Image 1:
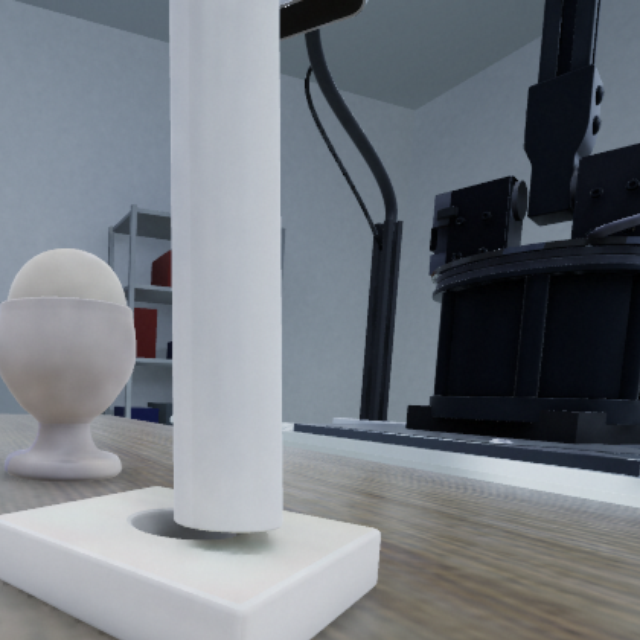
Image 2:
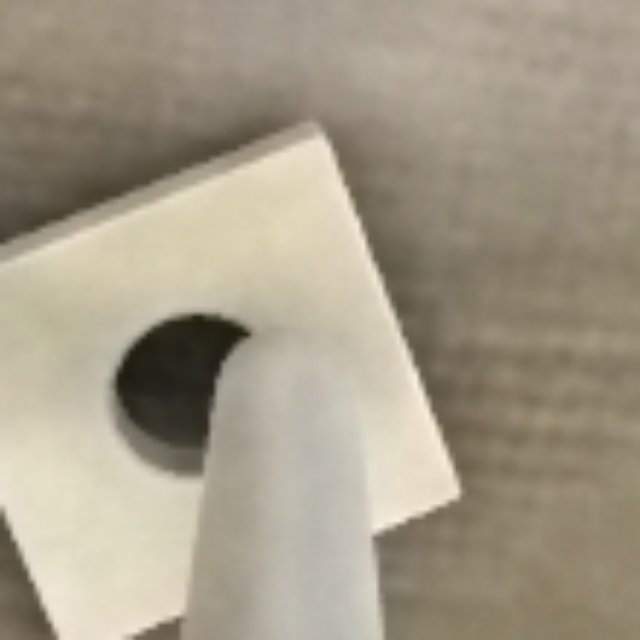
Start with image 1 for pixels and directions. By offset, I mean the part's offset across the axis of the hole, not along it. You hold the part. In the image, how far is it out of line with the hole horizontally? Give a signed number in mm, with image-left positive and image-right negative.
-6.0 mm
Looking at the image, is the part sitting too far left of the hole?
No
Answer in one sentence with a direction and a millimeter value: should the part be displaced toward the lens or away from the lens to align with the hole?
It should be displaced 7.2 mm away from the lens.
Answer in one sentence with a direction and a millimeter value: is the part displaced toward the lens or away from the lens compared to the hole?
It is displaced 7.2 mm toward the lens.
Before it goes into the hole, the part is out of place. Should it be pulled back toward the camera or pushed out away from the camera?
Pushed out
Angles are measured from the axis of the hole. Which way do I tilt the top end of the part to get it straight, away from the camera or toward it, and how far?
Toward the camera, 4.2 degrees
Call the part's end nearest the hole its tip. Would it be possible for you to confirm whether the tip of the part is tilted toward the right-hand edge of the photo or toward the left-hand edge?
It is tilted toward the right-hand edge.
